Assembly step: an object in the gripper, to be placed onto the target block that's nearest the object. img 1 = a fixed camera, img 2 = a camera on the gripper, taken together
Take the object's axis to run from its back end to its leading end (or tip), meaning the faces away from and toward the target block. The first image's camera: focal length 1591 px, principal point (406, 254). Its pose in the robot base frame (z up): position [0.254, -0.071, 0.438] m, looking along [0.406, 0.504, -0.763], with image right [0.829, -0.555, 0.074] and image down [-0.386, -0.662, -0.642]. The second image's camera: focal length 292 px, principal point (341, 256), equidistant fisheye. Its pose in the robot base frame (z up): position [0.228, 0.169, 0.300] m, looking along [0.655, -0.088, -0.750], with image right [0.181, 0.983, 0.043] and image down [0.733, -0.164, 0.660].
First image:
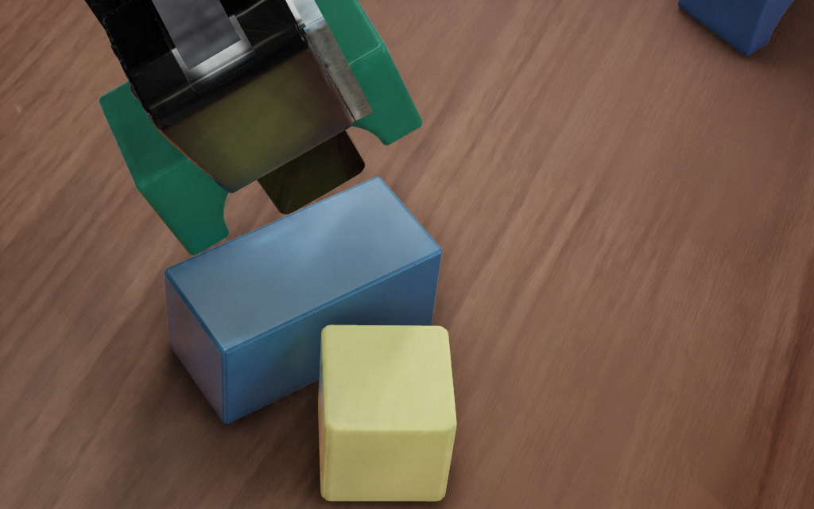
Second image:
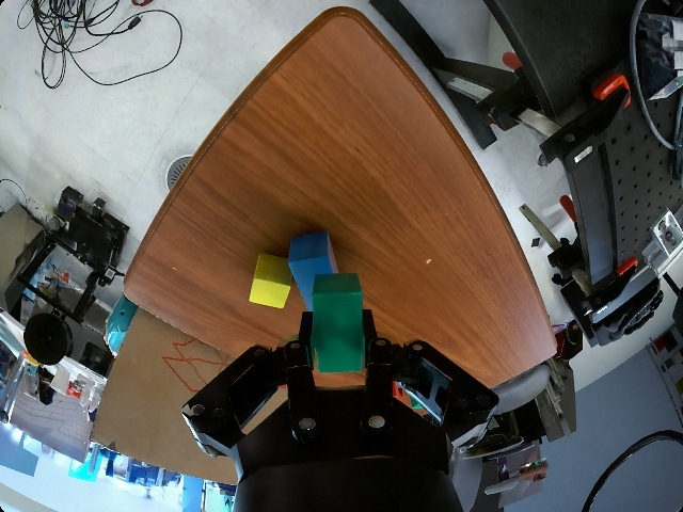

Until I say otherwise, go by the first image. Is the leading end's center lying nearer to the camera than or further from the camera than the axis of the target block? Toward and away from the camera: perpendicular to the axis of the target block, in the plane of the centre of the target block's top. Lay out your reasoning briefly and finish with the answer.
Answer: The first image: leading end at (285, 148), target block at (305, 259)
The second image: leading end at (337, 312), target block at (317, 288)
Let g be the gap along the axis, d the offset away from the first image's camera, and s the offset to the right in the first image
s ≈ -5.3 mm
In the first image it looks 24.9 mm out along the axis: 0.64 g + 0.77 d + 0.01 s = 24.9
In the second image it looks 13.8 mm across the axis (right is positive): 0.95 d - 0.31 s = 13.8
Solving: g = 23.6 mm, d = 12.8 mm
Final answer: further

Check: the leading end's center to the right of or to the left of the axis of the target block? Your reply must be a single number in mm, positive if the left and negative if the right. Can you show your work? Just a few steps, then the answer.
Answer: Leading end at (285, 148), target block at (305, 259)
Gap along the axis ≈ 23.6 mm
Pushed straight on, it lands at (284, 217)
Its miss has a component of 22.4 px to the left
Scale that way ≈ 4.25 px/mm
Offset = 22.4 / 4.25 = 5.3 mm
Final answer: 5.3

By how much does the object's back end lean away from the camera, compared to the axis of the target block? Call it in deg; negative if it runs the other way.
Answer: -9

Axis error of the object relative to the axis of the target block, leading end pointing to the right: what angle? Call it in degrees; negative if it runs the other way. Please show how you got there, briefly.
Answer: Leading end at (285, 148)
10 mm back along its center line: (270, 124)
If it were straight, that would be at (286, 117)
The difference has a component of 16.0 px to the left
At about 4.52 px/mm, that's 16.0 / 4.52 = 3.5 mm
Its back end leans asin(3.5 / 10) = 20° that way, so its leading end points to the right
Final answer: 20

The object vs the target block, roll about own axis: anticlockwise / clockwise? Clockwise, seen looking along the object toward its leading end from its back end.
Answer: clockwise

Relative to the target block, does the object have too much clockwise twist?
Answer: Yes.
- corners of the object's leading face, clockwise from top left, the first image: (151, 169), (374, 42), (426, 126), (192, 259)
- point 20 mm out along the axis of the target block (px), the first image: (307, 202)
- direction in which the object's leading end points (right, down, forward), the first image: [0.28, 0.49, 0.83]
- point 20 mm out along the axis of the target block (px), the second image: (317, 309)
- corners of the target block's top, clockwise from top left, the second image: (286, 262), (328, 255), (344, 309), (309, 314)
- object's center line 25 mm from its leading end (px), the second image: (338, 332)
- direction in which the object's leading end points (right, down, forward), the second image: [-0.03, -0.32, 0.95]
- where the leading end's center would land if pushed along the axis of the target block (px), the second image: (336, 287)

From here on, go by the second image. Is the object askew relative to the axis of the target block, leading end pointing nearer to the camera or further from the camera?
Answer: further

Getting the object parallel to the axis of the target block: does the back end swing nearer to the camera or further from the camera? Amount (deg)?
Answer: further, 23 degrees
